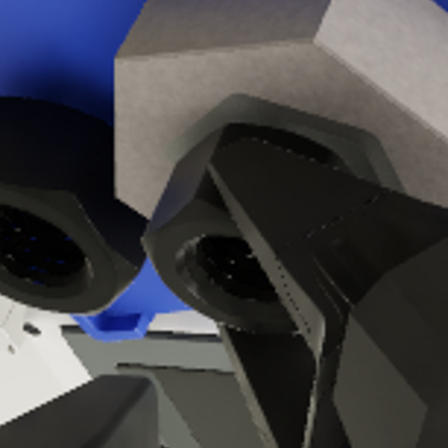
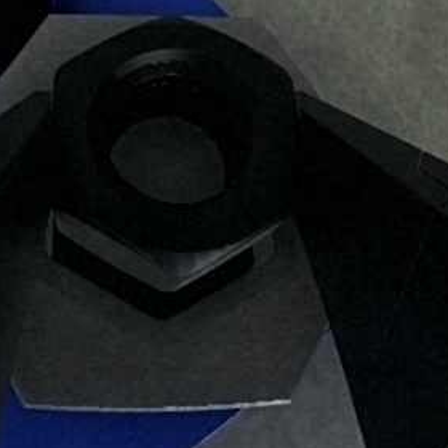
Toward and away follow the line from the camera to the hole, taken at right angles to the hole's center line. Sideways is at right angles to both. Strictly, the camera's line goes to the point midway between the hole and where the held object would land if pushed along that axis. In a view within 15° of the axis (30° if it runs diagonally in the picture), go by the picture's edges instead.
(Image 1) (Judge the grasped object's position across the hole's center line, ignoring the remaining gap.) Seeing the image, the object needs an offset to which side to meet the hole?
The right
